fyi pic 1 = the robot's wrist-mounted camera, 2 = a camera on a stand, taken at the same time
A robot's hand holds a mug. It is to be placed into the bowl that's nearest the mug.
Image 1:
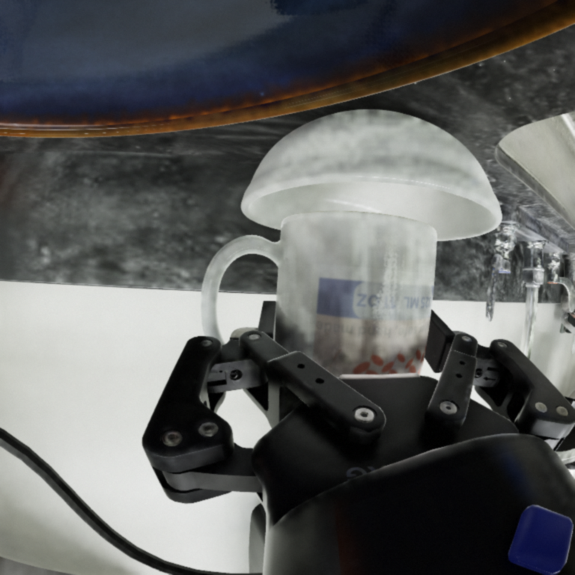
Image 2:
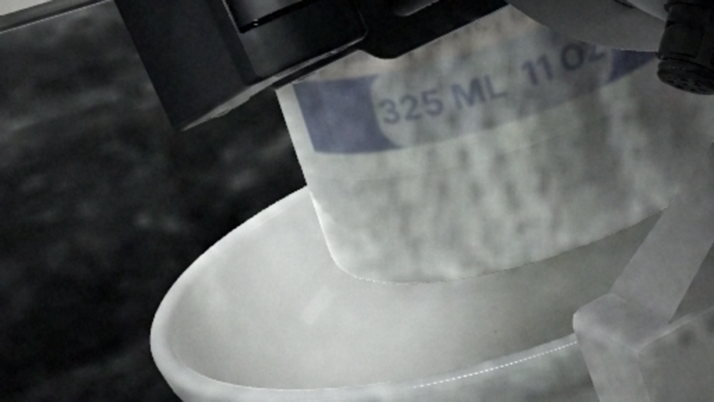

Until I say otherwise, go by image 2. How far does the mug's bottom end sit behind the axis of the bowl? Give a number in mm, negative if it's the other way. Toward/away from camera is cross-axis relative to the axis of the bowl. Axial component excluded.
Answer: -3
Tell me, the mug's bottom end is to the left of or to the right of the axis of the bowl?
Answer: Right
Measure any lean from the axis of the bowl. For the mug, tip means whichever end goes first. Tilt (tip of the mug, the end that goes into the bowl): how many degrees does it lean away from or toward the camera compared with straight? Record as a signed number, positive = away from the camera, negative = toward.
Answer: -2°
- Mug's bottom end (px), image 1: (359, 226)
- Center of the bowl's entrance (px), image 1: (371, 222)
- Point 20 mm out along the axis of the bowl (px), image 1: (370, 258)
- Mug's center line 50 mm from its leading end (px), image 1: (352, 320)
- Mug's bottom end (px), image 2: (530, 198)
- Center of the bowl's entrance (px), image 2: (486, 225)
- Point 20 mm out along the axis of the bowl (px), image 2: (457, 134)
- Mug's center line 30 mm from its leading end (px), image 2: (486, 56)
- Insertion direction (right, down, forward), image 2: [0.30, 0.90, 0.32]
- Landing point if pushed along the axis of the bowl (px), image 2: (536, 216)
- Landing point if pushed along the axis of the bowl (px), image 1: (359, 219)
